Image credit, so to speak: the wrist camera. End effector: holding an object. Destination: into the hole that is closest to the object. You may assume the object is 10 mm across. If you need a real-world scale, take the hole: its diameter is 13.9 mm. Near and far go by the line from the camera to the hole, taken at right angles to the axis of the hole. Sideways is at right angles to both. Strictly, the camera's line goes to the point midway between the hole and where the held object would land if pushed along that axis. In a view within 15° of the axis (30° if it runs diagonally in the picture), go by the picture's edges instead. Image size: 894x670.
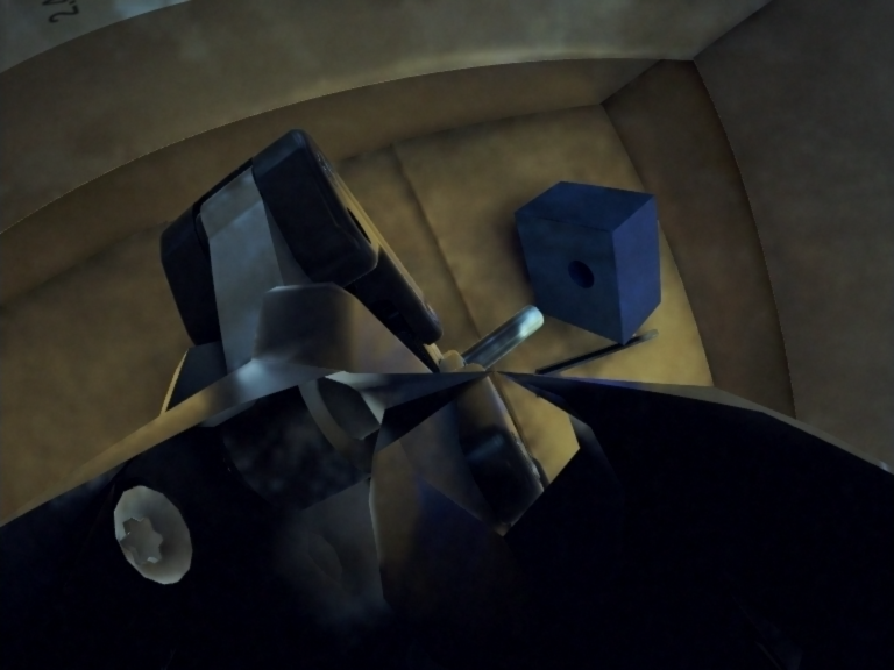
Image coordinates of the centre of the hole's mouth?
[580, 274]
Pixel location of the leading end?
[534, 315]
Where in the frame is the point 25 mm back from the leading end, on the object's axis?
[490, 348]
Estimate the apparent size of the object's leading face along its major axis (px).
25 px
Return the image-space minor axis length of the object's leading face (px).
14 px
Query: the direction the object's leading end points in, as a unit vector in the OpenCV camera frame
[0.75, -0.52, 0.42]
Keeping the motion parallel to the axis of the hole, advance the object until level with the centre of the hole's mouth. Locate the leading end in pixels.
[578, 276]
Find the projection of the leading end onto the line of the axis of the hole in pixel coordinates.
[536, 314]
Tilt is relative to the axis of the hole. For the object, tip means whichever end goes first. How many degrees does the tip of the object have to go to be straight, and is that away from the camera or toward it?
4°, toward the camera
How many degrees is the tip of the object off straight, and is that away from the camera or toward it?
4°, away from the camera
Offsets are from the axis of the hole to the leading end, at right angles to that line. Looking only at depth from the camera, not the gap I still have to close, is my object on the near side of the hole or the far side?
It's on the far side.
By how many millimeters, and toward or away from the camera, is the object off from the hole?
2.0 mm away from the camera.
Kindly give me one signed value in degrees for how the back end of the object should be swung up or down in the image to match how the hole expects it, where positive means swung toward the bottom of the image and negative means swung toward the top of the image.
+3°
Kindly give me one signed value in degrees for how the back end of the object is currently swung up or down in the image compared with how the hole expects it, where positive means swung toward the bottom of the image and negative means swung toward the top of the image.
-3°
